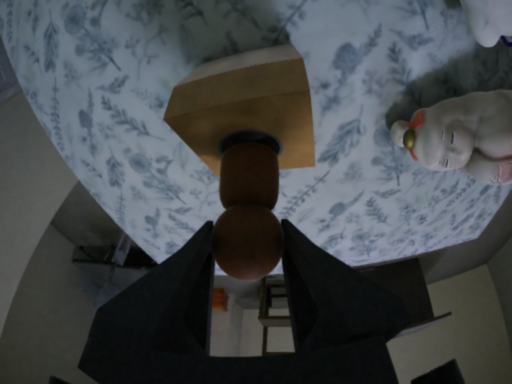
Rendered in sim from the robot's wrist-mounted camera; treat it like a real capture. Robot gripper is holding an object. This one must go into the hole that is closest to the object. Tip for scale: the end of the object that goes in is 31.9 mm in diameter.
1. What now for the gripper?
Move the object 1.8 mm toward the viewer. Then push it straight in.
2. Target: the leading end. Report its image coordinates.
[250, 156]
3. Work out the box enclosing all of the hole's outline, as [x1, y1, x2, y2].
[220, 131, 279, 163]
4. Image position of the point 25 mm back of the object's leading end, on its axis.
[248, 198]
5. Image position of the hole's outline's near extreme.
[250, 131]
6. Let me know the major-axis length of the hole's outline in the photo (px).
59 px
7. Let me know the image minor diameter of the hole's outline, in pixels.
32 px
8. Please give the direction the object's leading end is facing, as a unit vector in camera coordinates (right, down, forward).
[0.02, -0.93, 0.36]
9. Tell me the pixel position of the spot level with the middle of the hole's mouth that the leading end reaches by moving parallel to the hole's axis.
[250, 151]
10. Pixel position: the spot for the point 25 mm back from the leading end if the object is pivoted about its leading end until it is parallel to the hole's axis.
[248, 198]
